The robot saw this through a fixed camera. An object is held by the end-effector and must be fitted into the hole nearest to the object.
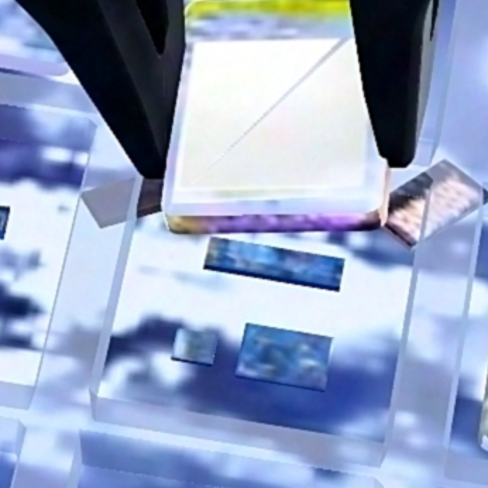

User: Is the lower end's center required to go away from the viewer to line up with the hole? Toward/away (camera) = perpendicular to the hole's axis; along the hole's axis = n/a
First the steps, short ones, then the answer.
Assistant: Lower end at [287, 126], hole at [265, 281]
Gap along the axis ≈ 21.6 mm
Pushed straight in, it lands at [270, 252]
Its miss has a component of 29.1 px away from the viewer
Scale that way ≈ 5.86 px/mm
Offset = 29.1 / 5.86 = 5.0 mm
Answer: No
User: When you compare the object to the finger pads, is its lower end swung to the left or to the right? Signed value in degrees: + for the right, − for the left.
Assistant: 0
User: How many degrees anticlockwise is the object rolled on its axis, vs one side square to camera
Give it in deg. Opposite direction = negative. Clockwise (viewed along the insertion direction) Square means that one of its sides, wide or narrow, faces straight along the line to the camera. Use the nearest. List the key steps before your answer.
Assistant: Across its lower end, its midline runs from [178, 129] to [396, 124]
Square to the camera, that would run from [179, 151] to [394, 101]
So it's rolled about 15° clockwise
Answer: -15
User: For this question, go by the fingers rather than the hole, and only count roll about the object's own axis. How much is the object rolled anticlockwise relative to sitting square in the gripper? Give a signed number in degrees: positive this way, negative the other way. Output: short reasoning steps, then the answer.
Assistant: Across its lower end, its midline runs from [178, 129] to [396, 124]
Square in the fingers, that would run from [179, 125] to [395, 128]
So it's rolled about 3° anticlockwise
Answer: 3
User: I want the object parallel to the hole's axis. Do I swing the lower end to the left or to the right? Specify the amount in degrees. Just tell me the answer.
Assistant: 13° left
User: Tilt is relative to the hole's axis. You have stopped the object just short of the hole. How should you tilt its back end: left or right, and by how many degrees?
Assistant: Right, 13°
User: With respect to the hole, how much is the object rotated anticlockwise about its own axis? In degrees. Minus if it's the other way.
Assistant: 3
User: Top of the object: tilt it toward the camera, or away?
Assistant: Away
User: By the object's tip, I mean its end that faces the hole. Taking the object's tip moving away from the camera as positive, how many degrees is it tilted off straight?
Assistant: 9°
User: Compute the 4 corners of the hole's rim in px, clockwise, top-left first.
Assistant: [146, 126], [435, 173], [390, 445], [86, 395]
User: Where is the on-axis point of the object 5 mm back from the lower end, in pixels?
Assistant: [281, 101]
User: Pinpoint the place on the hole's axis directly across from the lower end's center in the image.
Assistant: [281, 155]
